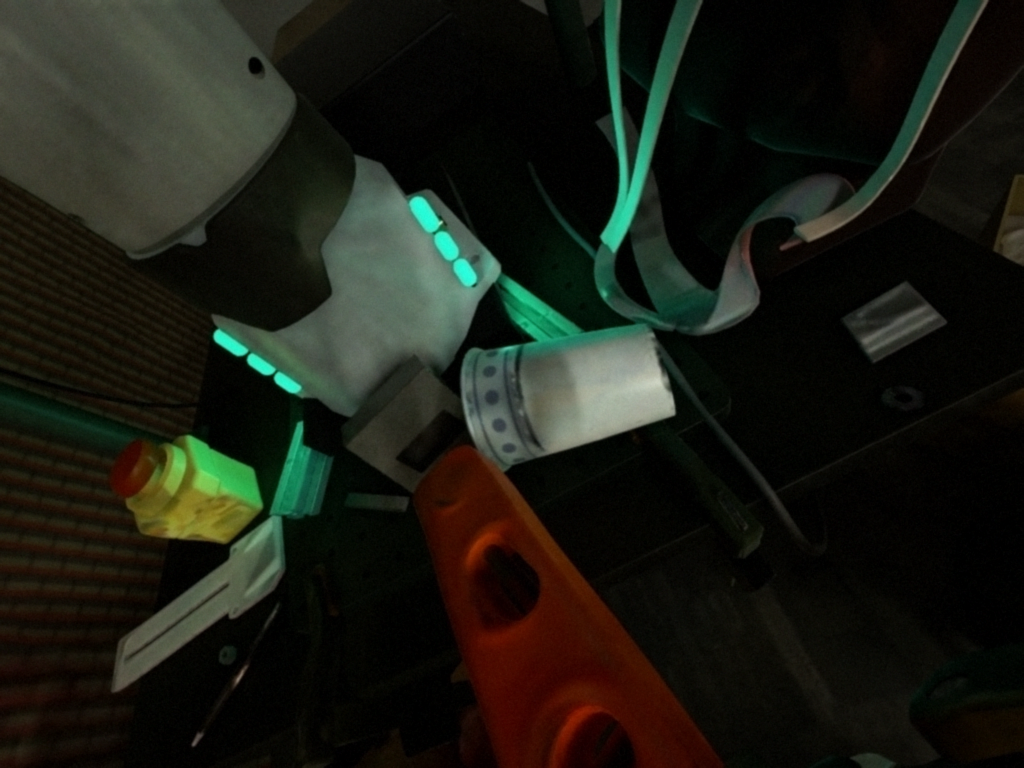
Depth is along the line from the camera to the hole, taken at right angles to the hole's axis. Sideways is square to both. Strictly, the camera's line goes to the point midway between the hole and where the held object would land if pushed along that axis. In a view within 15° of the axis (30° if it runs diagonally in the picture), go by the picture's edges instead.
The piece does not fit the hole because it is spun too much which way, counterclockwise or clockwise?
clockwise
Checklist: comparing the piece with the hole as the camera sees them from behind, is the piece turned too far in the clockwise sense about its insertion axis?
Yes
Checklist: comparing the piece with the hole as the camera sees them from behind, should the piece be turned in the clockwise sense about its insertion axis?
No
